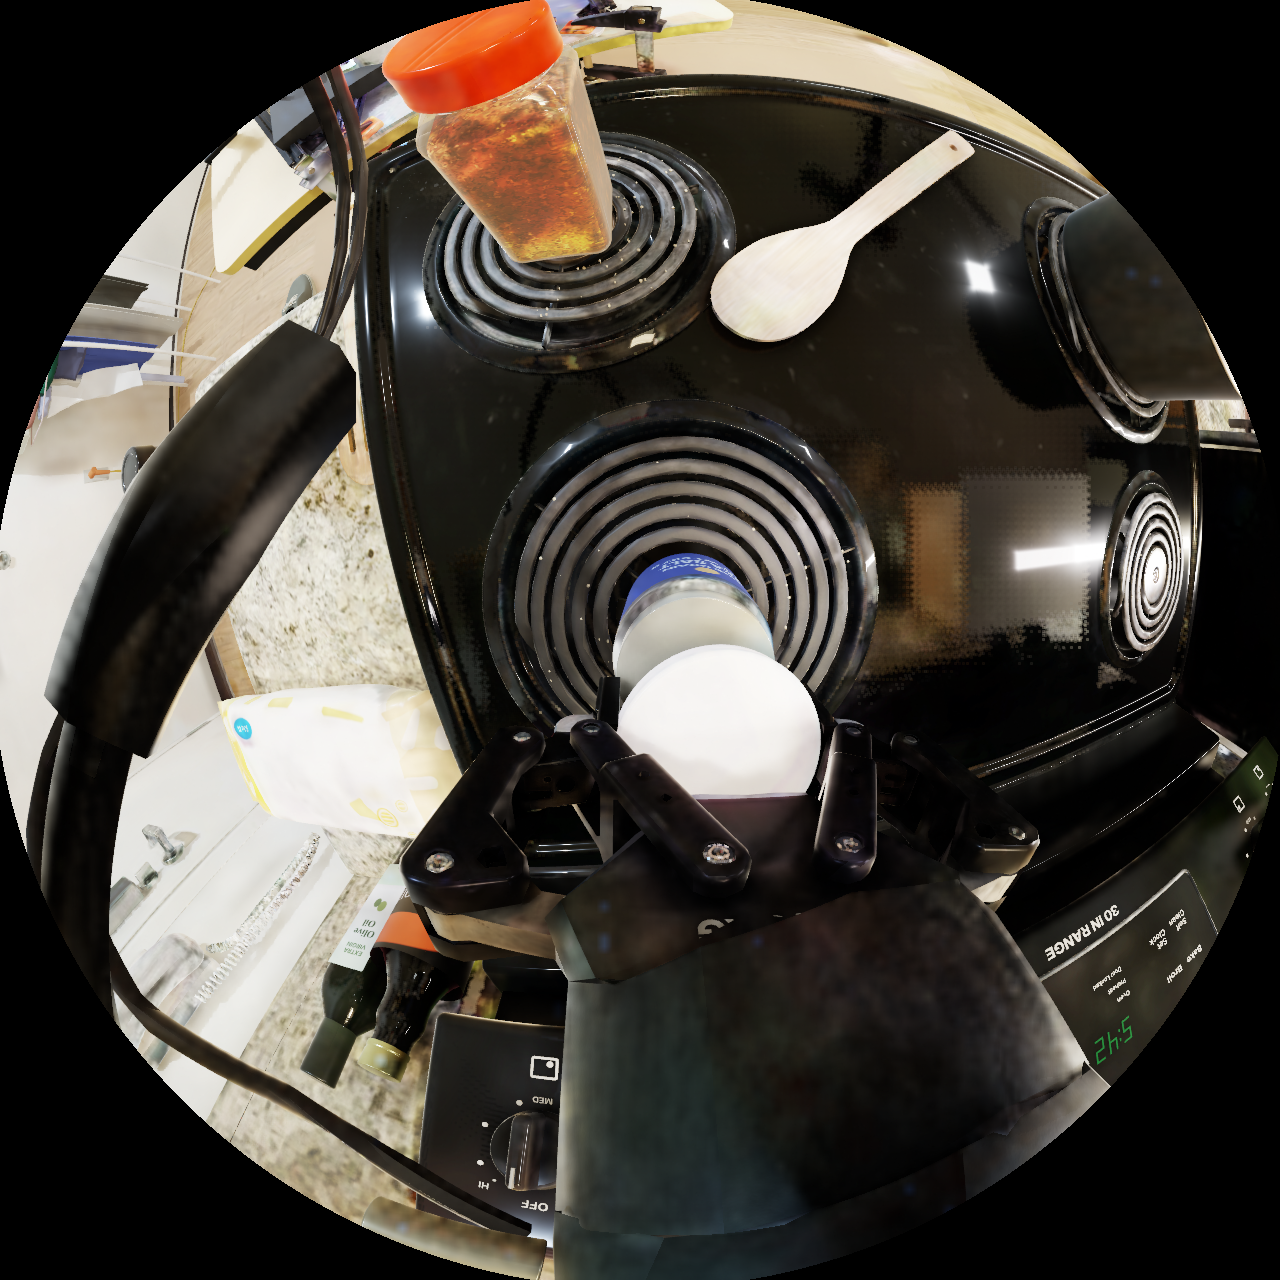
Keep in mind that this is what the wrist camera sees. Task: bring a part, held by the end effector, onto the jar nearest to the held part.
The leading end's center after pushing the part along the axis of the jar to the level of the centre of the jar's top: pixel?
(707, 709)
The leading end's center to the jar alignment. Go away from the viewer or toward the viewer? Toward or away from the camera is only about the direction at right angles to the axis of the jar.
Toward
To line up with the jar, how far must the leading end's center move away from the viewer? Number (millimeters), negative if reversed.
-14
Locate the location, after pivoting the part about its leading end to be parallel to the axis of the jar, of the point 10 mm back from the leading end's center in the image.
(718, 762)
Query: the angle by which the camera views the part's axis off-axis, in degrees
22
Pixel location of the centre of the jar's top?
(696, 675)
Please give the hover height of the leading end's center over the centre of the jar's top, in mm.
26
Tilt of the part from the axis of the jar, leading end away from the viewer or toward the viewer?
Away
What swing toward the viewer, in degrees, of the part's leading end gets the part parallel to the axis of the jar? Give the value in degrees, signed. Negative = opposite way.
12
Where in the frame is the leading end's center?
(715, 745)
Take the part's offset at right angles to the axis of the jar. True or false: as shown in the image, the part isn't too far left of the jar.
True
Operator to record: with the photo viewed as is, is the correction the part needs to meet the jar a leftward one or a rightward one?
Leftward
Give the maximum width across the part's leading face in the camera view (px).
202
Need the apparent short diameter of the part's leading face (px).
182
